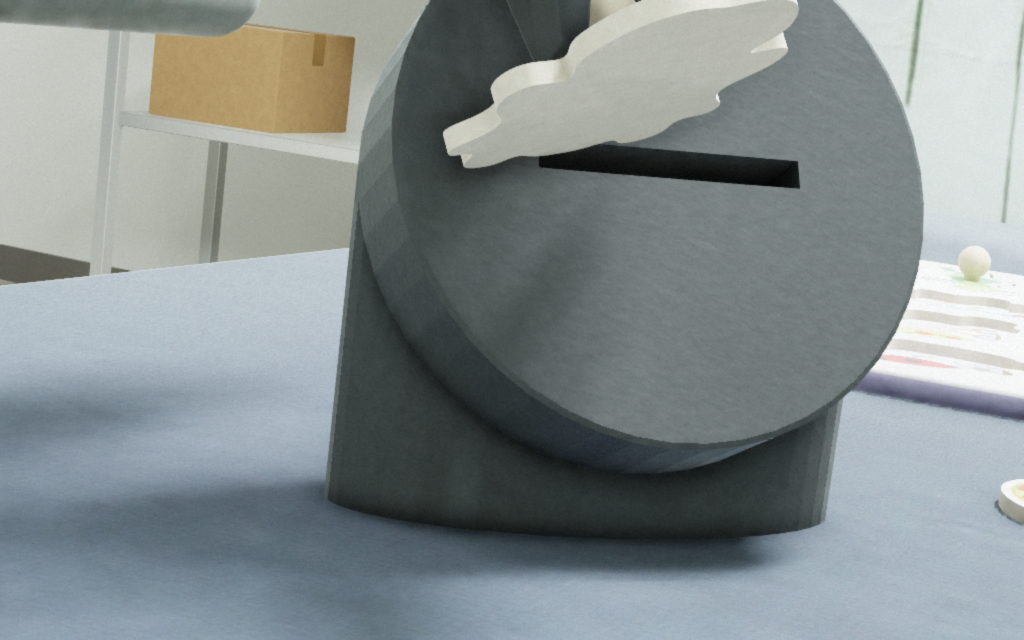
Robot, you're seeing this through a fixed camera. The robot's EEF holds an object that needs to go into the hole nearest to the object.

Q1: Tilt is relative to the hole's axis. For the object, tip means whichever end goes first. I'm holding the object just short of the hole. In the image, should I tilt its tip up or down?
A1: Down
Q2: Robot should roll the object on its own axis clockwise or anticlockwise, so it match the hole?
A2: clockwise
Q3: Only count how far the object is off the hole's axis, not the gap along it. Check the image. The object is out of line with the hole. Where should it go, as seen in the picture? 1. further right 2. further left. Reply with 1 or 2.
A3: 1
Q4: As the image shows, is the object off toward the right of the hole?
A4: No
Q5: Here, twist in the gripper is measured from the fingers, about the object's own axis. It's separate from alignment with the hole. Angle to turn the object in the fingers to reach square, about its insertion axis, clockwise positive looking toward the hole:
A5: +13°
